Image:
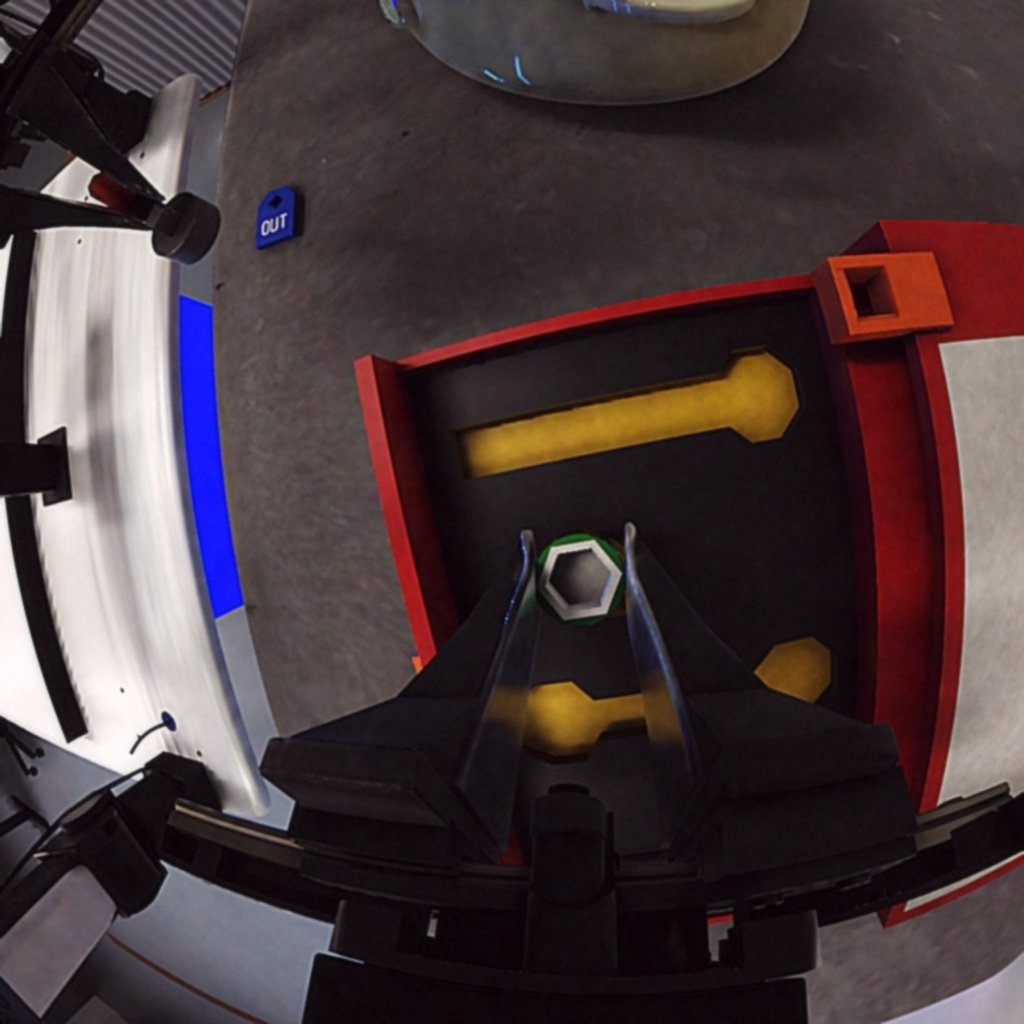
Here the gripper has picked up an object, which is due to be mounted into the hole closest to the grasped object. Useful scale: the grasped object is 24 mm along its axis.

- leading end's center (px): (581, 568)
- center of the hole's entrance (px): (602, 580)
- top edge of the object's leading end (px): (582, 529)
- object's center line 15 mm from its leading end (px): (580, 575)
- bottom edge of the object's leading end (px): (580, 607)
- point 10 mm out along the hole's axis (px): (602, 588)
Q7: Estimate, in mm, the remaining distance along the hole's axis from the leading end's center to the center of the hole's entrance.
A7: Can't tell exactly when looking along the axis: about 0 to 16 mm. A side view would settle it.
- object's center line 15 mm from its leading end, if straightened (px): (578, 582)
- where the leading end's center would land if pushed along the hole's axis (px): (583, 560)
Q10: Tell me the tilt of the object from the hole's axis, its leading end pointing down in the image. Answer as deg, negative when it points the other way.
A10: +6
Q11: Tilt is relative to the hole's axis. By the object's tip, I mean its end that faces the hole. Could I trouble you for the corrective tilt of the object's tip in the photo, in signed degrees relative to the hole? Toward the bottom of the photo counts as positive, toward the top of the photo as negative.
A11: -6°
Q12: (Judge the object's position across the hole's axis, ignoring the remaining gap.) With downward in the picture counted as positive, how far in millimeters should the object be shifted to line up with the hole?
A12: +6 mm
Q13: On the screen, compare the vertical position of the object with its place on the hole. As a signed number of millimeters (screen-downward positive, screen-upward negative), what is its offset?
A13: -6 mm
